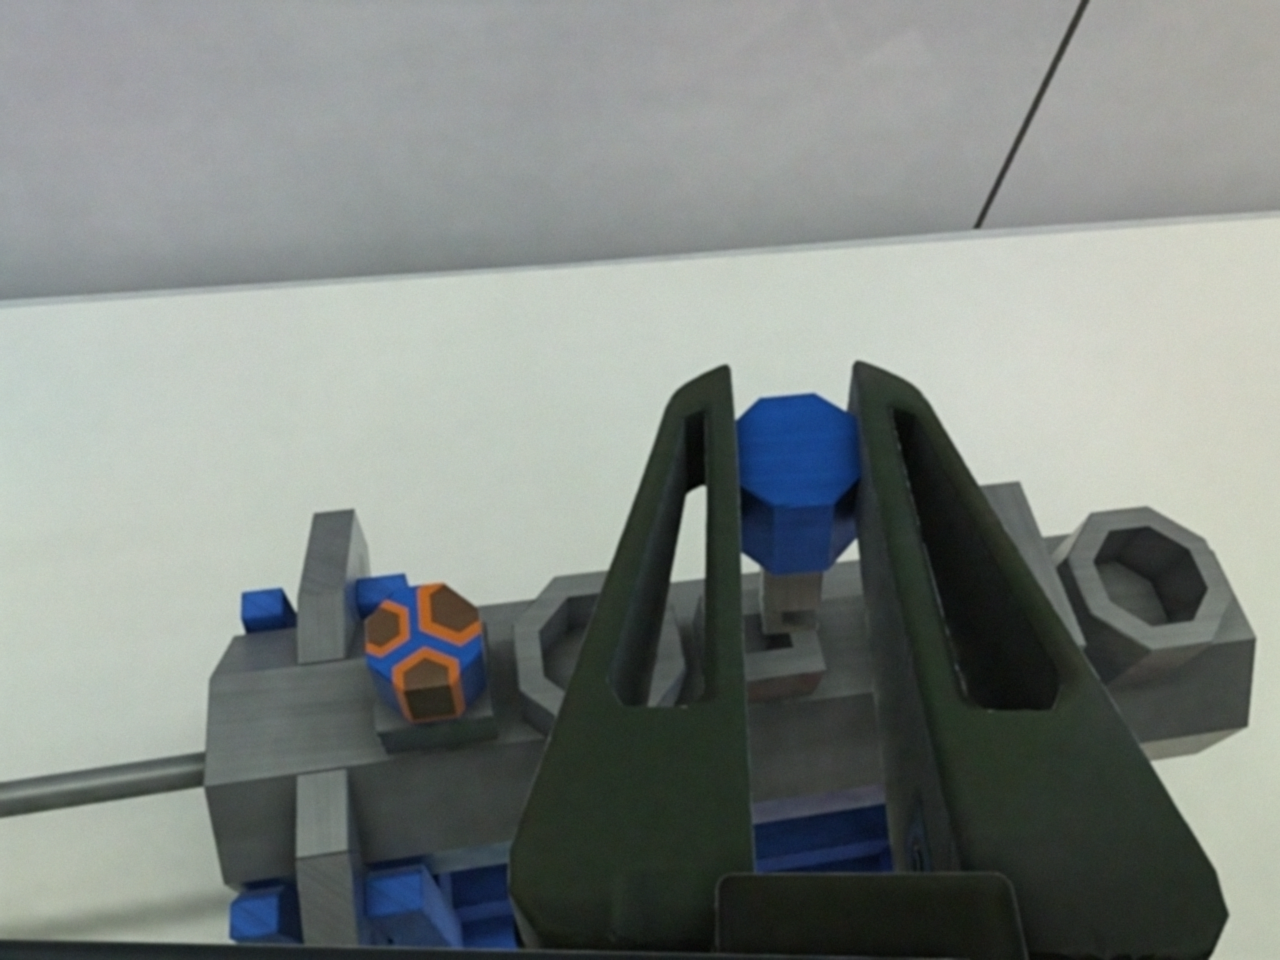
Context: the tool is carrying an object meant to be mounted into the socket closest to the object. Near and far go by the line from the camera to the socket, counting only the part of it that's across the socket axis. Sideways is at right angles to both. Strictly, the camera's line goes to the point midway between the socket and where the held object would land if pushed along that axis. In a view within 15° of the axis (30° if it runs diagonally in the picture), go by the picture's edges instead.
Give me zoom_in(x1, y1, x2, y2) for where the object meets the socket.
zoom_in(660, 460, 910, 710)
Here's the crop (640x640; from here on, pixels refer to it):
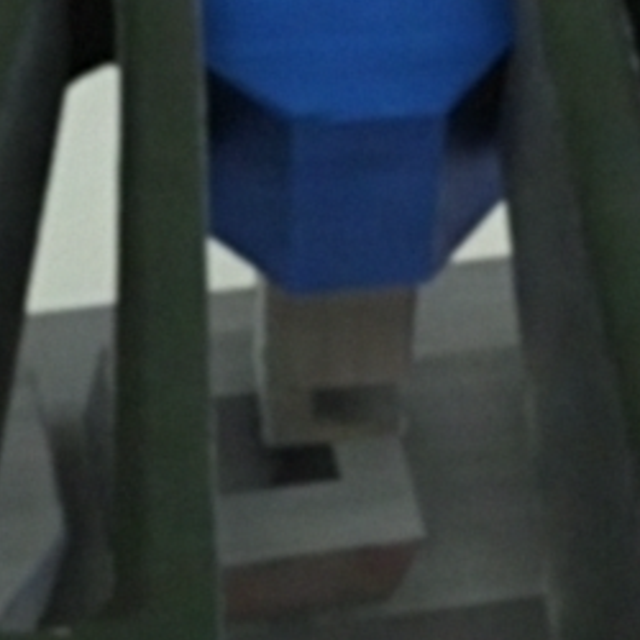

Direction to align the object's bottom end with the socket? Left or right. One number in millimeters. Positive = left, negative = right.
3

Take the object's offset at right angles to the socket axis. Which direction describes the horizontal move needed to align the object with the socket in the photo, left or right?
Left

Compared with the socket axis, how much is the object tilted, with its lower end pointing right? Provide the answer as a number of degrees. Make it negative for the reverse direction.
10.2

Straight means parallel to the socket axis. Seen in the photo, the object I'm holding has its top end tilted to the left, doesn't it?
Yes

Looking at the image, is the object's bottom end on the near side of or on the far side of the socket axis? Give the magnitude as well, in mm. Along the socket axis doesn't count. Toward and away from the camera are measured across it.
near side, 2 mm

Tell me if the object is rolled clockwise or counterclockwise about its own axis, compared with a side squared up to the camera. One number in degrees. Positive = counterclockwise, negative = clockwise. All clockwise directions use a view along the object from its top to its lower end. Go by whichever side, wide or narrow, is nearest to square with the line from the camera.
9.0

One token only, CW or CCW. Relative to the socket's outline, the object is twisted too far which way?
CW

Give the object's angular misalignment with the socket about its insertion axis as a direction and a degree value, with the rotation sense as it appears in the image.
clockwise 7.1 deg

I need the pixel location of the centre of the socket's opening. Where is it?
(263, 439)

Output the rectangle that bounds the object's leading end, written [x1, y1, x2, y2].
[254, 345, 405, 449]

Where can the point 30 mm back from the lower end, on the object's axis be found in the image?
(340, 113)

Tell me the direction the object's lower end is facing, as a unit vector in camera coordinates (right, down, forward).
[0.10, 0.57, 0.82]

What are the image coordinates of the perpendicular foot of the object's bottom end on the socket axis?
(303, 346)

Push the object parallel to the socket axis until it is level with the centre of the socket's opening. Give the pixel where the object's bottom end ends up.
(285, 487)

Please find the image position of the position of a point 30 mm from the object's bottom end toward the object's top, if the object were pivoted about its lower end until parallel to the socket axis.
(446, 150)
